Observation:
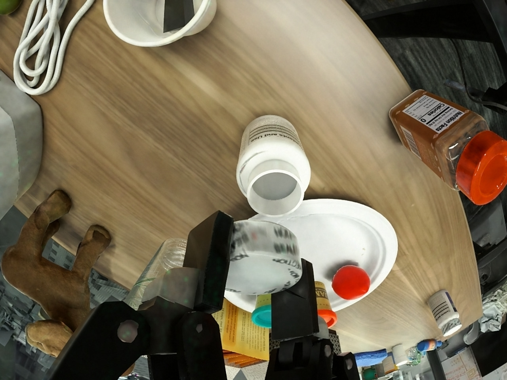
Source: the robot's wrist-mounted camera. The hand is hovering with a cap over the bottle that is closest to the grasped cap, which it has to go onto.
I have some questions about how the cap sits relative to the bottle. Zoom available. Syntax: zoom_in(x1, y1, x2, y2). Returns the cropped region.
zoom_in(190, 160, 350, 320)
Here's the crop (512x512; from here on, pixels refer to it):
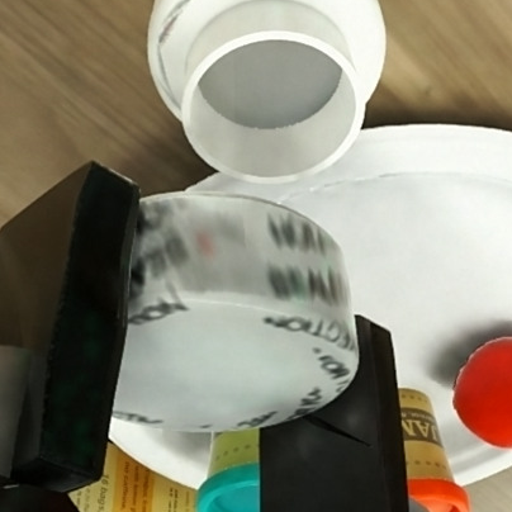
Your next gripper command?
Tilt the cap's back end 11.8 degrees toward the viewer, pivoting on its leading end. Shift the cap 11 mm to the right and 3 mm toward the viewer. Then slide it straight on.
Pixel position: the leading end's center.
[204, 272]
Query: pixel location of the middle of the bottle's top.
[273, 112]
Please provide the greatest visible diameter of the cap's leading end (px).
281
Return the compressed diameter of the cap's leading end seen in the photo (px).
153
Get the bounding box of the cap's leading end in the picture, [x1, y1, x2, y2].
[64, 184, 345, 338]
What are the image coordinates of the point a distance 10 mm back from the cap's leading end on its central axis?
[203, 336]
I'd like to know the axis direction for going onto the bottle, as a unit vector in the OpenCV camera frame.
[0.02, -0.54, 0.84]
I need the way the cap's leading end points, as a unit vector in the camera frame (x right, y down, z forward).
[0.01, -0.70, 0.72]
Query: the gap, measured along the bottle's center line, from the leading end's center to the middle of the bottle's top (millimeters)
34
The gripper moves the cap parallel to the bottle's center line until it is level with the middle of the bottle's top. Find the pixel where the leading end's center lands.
[208, 129]
